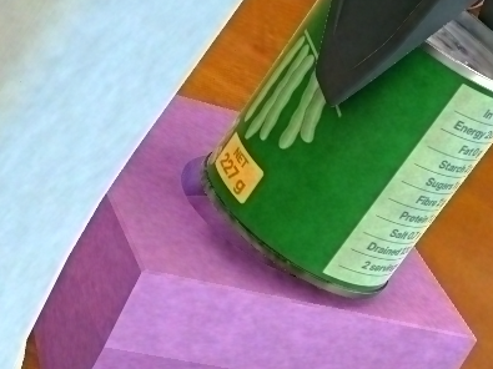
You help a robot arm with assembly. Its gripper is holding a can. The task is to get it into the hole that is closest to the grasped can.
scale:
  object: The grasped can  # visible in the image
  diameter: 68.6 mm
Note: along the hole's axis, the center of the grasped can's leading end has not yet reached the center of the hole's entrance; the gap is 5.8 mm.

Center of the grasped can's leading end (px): (293, 225)
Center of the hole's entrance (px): (282, 218)
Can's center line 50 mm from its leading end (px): (385, 99)
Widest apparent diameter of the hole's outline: 222 px
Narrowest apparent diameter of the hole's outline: 90 px
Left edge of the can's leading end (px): (202, 162)
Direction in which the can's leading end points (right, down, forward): [-0.56, 0.75, 0.36]
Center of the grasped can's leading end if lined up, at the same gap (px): (290, 204)
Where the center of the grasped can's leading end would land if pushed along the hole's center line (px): (285, 240)

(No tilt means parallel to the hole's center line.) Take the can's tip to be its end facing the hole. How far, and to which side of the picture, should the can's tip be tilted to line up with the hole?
7° to the right

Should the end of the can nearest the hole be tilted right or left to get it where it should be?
right

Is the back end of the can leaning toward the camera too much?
No

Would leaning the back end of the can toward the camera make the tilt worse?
No

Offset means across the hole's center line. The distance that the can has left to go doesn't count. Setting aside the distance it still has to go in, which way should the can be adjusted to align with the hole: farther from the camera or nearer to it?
Farther

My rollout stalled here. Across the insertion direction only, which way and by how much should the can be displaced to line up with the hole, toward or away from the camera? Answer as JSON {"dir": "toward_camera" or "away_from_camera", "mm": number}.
{"dir": "away_from_camera", "mm": 14.0}
